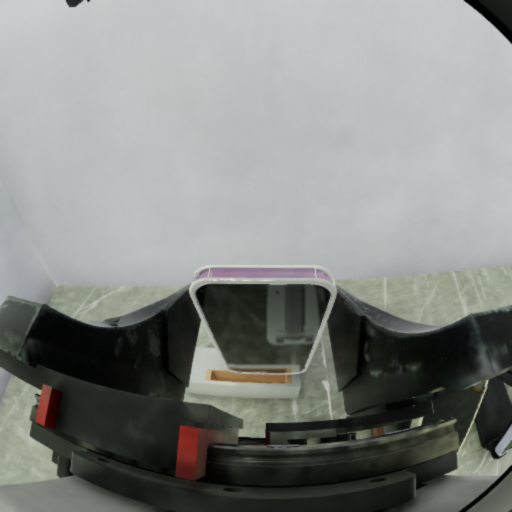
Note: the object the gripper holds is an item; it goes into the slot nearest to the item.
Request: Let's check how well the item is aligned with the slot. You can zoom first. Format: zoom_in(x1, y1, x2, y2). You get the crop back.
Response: zoom_in(110, 170, 330, 390)
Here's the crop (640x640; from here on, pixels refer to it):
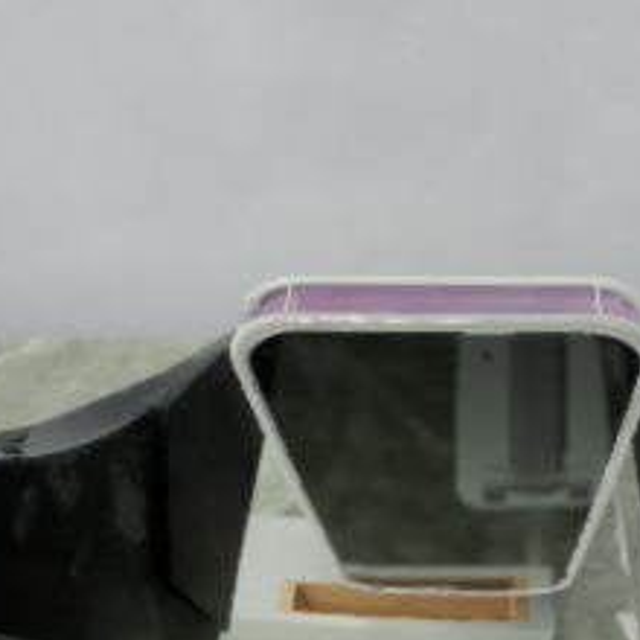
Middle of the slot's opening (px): [401, 602]
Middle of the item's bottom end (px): [455, 581]
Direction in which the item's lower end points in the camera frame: [0.05, 0.68, 0.73]
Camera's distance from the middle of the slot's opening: 26.1 cm
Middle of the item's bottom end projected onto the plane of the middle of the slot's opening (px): [456, 589]
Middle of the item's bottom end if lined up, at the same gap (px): [399, 594]
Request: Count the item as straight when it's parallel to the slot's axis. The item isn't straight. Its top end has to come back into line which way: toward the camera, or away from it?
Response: away
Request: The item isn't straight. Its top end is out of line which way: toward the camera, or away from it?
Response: toward
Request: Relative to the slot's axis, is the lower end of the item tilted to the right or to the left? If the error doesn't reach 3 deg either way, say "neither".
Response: neither
